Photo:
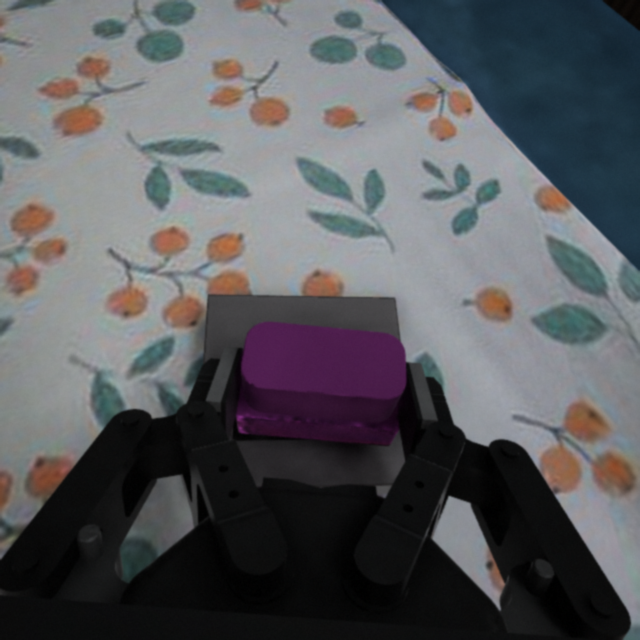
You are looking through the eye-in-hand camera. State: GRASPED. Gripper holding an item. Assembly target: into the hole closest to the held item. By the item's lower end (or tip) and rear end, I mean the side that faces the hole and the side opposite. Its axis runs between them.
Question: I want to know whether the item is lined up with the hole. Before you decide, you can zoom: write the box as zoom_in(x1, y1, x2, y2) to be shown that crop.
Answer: zoom_in(160, 290, 460, 590)
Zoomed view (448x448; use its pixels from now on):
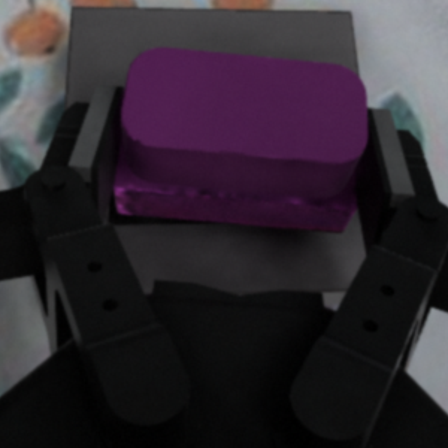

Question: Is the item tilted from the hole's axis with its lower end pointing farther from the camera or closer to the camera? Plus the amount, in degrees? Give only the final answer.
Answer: 5 deg closer

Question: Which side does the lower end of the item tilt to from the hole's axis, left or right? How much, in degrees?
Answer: 3 deg right

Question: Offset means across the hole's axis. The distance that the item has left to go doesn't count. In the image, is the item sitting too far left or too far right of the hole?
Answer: Right

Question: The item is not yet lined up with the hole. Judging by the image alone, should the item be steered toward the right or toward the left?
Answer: Toward the left

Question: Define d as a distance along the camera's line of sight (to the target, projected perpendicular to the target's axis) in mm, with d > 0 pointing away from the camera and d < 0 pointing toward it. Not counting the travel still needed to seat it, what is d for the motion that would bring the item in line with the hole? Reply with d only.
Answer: 1.9

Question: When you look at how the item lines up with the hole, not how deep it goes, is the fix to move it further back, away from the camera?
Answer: Yes

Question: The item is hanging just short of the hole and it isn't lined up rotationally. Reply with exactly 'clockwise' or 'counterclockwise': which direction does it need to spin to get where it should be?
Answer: counterclockwise

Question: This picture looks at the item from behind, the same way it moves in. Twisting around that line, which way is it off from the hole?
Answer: Clockwise.

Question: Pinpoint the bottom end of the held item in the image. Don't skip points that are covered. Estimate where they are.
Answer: [234, 170]

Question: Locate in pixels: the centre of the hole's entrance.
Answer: [220, 165]

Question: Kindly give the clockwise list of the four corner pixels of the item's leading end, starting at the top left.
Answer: [132, 111], [342, 131], [344, 234], [116, 213]

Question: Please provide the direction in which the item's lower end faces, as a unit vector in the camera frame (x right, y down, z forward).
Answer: [-0.08, 0.54, 0.84]

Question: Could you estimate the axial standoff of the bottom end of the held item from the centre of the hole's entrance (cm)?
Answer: 0.49

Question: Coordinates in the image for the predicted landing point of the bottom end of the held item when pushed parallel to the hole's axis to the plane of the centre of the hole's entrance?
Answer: [232, 175]

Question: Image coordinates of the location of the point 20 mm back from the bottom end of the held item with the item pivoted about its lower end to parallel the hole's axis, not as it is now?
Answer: [241, 147]

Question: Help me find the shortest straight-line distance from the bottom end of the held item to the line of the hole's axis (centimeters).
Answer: 0.47
